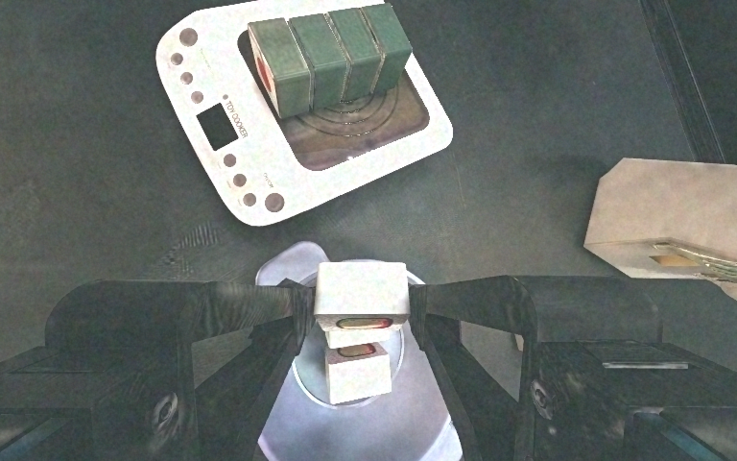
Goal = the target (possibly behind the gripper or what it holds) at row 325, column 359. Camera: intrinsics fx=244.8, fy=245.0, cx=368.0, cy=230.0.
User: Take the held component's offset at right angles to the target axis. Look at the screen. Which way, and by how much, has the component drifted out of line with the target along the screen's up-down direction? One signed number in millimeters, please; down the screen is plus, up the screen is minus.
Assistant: +2 mm
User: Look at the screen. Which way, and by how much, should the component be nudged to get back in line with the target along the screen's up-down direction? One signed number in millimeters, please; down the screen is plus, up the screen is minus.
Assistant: -2 mm
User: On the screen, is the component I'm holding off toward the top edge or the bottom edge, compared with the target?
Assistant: bottom
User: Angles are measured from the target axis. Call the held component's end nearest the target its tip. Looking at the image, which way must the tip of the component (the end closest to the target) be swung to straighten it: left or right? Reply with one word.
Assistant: left
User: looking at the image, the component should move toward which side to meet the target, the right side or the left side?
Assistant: the right side
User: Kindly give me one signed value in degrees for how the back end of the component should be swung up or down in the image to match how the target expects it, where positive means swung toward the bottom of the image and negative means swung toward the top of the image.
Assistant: +22°
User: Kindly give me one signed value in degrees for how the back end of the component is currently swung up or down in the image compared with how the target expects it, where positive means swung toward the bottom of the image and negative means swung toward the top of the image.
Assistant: -22°
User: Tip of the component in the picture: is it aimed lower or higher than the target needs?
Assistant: lower
